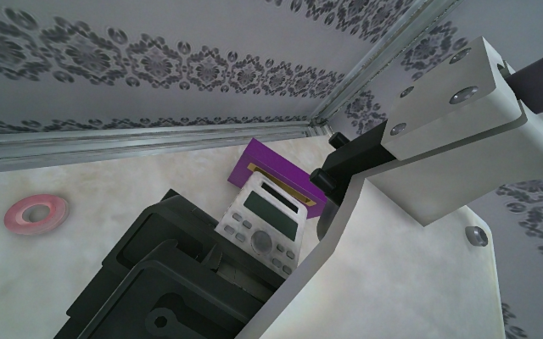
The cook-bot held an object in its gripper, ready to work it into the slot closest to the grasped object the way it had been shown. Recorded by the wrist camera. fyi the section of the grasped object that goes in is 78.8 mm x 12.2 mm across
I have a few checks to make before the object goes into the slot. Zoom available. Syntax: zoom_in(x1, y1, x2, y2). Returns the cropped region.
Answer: zoom_in(210, 120, 380, 290)
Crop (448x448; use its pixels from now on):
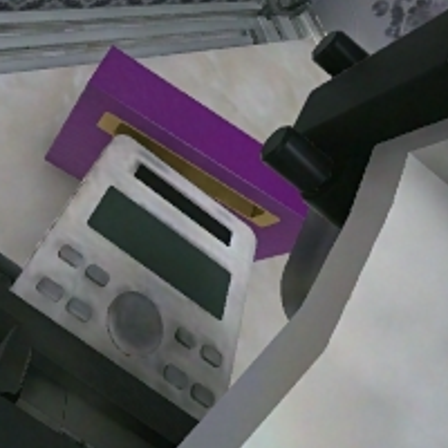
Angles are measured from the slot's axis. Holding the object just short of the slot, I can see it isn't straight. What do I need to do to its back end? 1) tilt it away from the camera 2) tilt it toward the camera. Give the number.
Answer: 1
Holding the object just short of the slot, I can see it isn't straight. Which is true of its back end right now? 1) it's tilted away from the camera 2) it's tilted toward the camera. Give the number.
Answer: 2
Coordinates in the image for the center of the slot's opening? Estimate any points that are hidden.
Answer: [189, 173]
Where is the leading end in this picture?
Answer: [183, 188]
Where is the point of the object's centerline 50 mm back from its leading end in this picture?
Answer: [148, 275]
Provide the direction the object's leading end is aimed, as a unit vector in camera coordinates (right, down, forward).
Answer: [0.30, -0.52, 0.80]
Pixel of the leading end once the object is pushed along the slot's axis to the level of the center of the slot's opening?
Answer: [189, 173]
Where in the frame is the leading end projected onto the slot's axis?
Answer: [183, 188]
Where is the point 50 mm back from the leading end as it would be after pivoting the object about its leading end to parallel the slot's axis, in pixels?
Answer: [140, 294]
